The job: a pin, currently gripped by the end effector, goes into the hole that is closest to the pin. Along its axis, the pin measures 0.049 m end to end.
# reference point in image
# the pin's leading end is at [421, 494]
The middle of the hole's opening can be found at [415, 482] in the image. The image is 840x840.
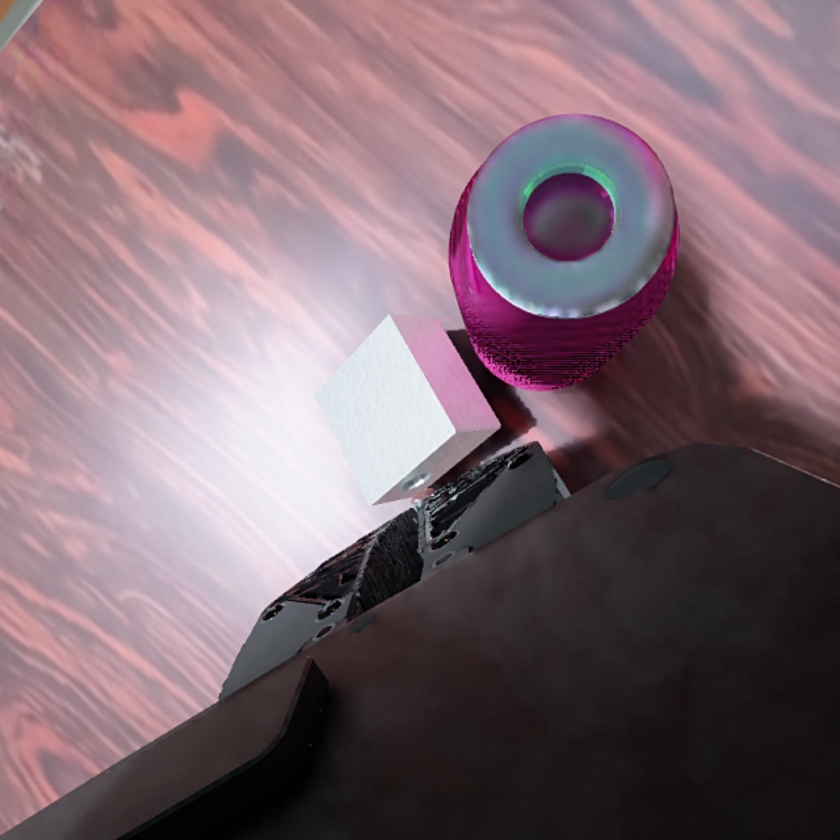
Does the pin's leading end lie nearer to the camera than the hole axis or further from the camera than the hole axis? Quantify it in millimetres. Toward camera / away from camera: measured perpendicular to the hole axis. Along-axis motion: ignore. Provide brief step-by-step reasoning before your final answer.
Leading end at [421, 494], hole at [415, 482]
Gap along the axis ≈ 2.9 mm
Pushed straight in, it lands at [416, 485]
Its miss has a component of 3.0 px further from the camera
Scale that way ≈ 1.0 px/mm
Offset = 3.0 / 1.0 = 3.0 mm
Final answer: 3.0 mm further
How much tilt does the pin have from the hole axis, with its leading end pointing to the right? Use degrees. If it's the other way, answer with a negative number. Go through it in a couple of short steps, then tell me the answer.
Leading end at [421, 494]
10 mm back along its center line: [440, 528]
If it were straight, that would be at [439, 528]
The difference has a component of 0.9 px to the right
At about 3.96 px/mm, that's 0.9 / 3.96 = 0.2 mm
Its rear end leans asin(0.2 / 10) = 1° that way, so its leading end points to the left
Final answer: -1
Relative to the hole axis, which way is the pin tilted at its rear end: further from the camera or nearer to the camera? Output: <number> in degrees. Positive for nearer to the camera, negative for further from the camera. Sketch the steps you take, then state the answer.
Leading end at [421, 494]
10 mm back along its center line: [440, 528]
If it were straight, that would be at [439, 528]
The difference has a component of 0.2 px further from the camera
At about 0.75 px/mm, that's 0.2 / 0.75 = 0.3 mm
Its rear end leans asin(0.3 / 10) = 2° that way, so its leading end points nearer to the camera
Final answer: -2
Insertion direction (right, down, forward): [-0.46, -0.83, 0.33]
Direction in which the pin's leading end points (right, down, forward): [-0.48, -0.82, 0.30]
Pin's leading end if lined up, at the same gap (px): [421, 491]
